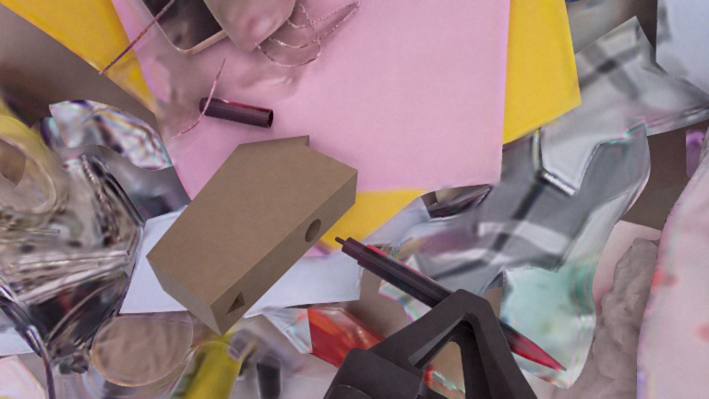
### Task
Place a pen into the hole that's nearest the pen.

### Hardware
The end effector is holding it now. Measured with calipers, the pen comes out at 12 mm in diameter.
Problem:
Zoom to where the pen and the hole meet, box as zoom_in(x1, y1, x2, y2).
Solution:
zoom_in(270, 210, 400, 340)
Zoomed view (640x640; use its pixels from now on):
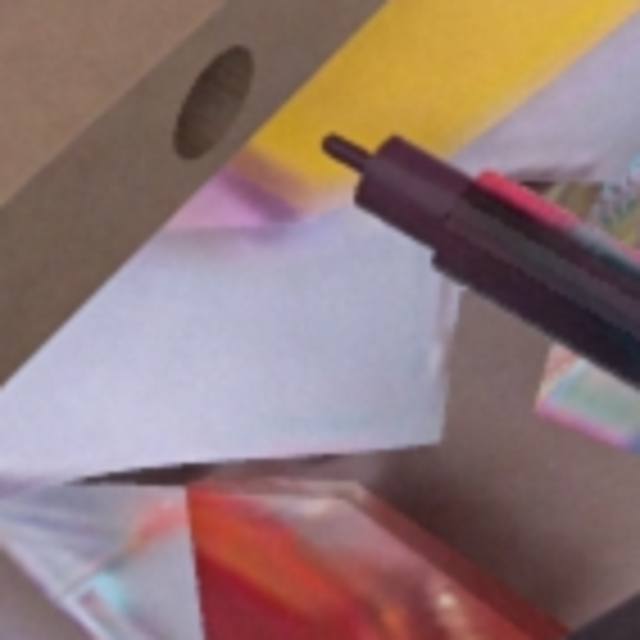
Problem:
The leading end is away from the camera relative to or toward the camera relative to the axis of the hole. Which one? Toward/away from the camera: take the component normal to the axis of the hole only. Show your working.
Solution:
Leading end at x=323, y=139, hole at x=214, y=103
Gap along the axis ≈ 10.5 mm
Pushed straight in, it lands at x=244, y=95
Its miss has a component of 22.5 px away from the camera
Scale that way ≈ 3.86 px/mm
Offset = 22.5 / 3.86 = 5.8 mm
Answer: away
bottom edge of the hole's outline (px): x=182, y=160
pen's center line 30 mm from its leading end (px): x=564, y=277
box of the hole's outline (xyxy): [173, 45, 253, 161]
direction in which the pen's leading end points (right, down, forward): [-0.83, -0.43, 0.36]
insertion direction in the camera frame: [-0.83, -0.42, 0.37]
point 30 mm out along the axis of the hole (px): x=452, y=238
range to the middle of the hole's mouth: 19.0 cm
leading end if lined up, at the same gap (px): x=294, y=148
